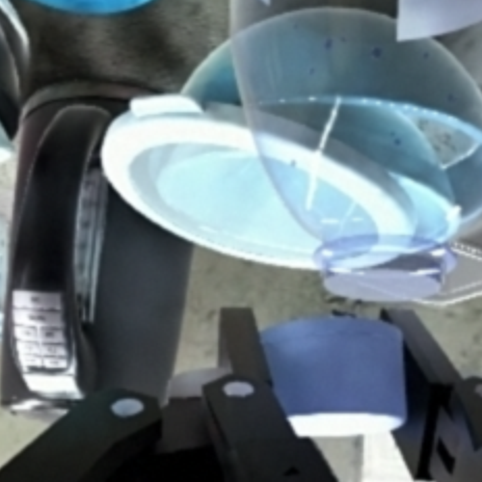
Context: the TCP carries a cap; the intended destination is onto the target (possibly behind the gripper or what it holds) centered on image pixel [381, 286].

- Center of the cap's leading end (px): [326, 337]
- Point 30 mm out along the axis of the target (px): [375, 423]
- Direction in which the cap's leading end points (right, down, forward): [0.00, -0.96, 0.29]
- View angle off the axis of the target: 73 deg
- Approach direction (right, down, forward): [0.10, -0.97, 0.23]

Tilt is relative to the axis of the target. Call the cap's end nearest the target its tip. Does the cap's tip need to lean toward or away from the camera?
It needs to lean toward the camera.

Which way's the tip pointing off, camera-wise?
Away from the camera.

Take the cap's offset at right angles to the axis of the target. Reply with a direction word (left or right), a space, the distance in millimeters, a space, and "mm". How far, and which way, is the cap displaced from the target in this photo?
left 11 mm

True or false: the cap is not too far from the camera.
True

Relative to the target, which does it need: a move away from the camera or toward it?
away

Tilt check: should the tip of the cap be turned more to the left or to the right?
right

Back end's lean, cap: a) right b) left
a
